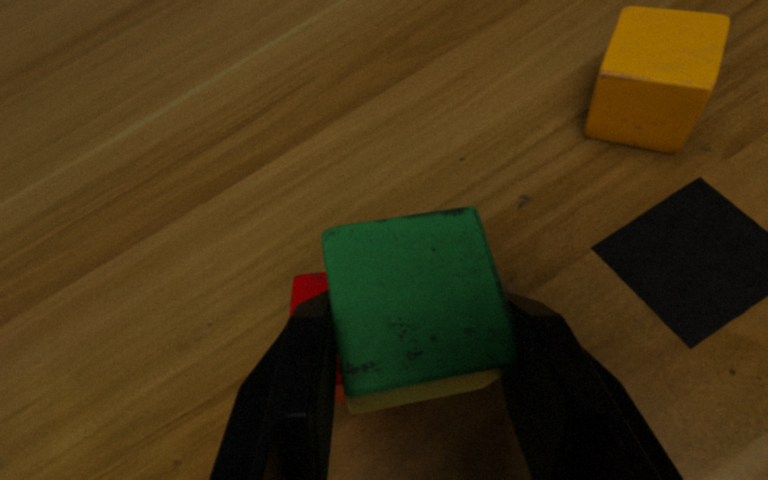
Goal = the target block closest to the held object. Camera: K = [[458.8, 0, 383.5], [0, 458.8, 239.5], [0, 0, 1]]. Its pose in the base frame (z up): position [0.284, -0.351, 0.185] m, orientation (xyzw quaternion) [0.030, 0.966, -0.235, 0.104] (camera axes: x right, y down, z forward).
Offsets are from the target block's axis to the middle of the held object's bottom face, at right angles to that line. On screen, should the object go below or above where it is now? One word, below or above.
above
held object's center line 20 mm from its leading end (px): (409, 315)
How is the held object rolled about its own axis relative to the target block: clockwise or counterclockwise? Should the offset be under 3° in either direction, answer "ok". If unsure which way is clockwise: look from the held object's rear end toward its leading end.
counterclockwise
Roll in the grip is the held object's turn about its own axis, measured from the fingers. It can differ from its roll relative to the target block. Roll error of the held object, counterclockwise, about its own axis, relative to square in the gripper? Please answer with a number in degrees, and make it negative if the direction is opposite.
+9.9
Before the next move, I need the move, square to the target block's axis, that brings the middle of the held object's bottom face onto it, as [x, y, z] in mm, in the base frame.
[22.4, -7.7, 0.0]
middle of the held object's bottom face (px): (404, 334)
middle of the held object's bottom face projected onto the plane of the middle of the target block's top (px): (408, 341)
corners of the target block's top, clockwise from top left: (291, 273), (399, 263), (402, 380), (281, 386)
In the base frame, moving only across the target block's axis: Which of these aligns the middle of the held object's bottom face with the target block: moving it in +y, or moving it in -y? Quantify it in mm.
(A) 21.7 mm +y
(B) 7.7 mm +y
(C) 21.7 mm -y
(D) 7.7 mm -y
D
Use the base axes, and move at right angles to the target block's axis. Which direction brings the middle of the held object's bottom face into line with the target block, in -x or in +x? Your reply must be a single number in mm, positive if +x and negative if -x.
+22.4
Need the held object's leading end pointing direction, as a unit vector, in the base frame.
[0.25, -0.02, -0.97]
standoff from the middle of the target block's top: 7.7 mm
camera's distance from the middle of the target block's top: 15.9 cm
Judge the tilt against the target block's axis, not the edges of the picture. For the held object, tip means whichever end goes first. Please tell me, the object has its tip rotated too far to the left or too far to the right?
Too far to the left.
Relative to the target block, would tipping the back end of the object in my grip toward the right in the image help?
No
